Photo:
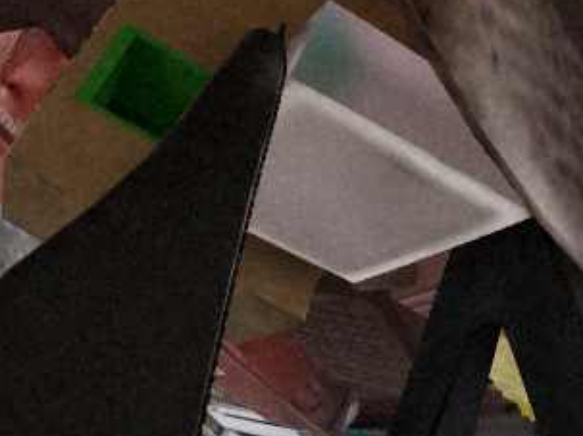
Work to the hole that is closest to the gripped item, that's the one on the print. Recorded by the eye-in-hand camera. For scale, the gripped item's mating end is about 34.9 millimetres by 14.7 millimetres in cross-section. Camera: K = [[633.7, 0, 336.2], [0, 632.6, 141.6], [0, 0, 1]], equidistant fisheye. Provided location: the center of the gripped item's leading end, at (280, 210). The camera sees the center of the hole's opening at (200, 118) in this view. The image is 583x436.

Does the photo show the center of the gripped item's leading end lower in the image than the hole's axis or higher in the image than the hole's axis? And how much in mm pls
Lower, 17.4 mm
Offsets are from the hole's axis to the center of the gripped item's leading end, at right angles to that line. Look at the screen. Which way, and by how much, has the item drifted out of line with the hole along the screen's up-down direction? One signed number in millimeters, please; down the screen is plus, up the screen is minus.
+17.4 mm
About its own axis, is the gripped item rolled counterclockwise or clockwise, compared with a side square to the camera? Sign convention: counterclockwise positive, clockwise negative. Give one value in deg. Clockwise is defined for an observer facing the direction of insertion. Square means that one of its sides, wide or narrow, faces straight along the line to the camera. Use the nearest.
30.0
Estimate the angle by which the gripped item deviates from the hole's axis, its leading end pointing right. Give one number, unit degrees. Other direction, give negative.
-0.9
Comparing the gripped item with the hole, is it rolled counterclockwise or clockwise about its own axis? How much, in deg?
Clockwise, 0.5 deg
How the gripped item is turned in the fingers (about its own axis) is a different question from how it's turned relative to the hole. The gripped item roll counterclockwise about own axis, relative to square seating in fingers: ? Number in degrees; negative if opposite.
-4.5
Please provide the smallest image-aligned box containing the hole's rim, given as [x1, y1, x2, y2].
[94, 39, 300, 190]
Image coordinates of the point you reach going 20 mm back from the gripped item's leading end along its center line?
(337, 174)
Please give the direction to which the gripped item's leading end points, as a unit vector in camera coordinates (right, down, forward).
[-0.49, 0.36, 0.79]
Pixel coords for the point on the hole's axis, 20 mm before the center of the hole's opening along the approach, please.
(238, 65)
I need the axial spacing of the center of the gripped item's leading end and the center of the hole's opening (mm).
6.1 mm
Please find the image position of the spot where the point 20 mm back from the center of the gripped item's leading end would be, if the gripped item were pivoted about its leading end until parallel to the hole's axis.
(335, 170)
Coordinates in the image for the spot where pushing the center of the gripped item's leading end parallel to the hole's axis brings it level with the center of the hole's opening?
(267, 220)
